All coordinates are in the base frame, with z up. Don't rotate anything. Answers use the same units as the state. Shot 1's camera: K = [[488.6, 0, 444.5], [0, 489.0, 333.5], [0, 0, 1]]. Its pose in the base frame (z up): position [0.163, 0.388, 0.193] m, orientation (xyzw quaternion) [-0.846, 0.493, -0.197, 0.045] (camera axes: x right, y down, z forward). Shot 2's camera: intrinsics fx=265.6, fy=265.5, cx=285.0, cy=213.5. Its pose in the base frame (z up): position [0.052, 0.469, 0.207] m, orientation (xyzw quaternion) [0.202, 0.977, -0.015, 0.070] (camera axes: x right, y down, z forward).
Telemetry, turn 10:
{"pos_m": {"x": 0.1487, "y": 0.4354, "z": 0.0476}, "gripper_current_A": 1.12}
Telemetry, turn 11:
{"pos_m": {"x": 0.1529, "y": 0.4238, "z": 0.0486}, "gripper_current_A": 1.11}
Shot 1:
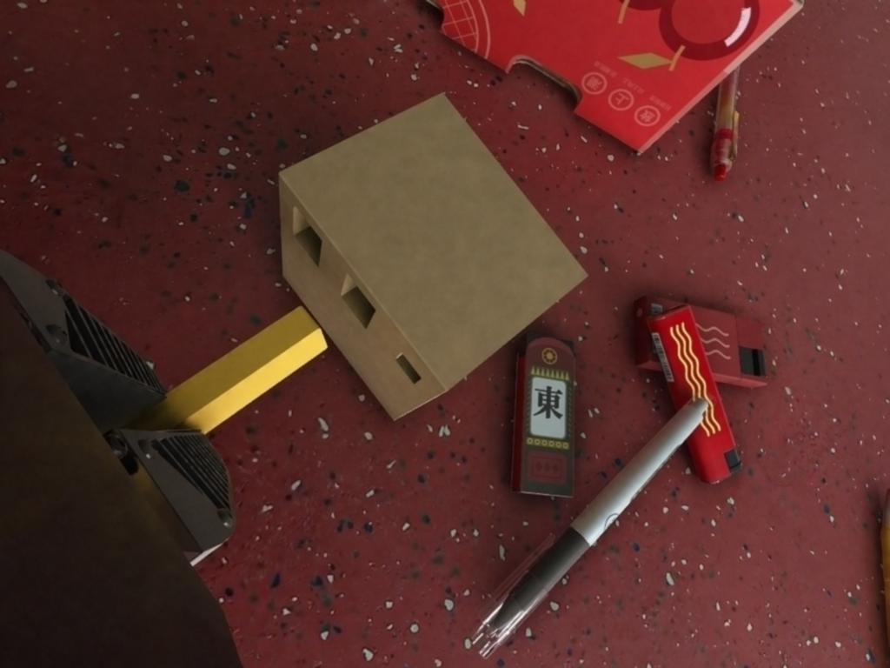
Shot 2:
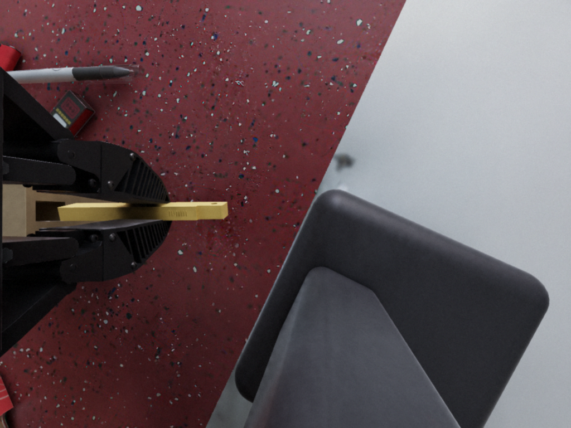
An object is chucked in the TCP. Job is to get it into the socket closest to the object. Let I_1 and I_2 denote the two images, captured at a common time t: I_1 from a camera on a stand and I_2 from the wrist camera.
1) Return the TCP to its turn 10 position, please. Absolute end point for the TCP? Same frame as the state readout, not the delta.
{"x": 0.1487, "y": 0.4354, "z": 0.0476}
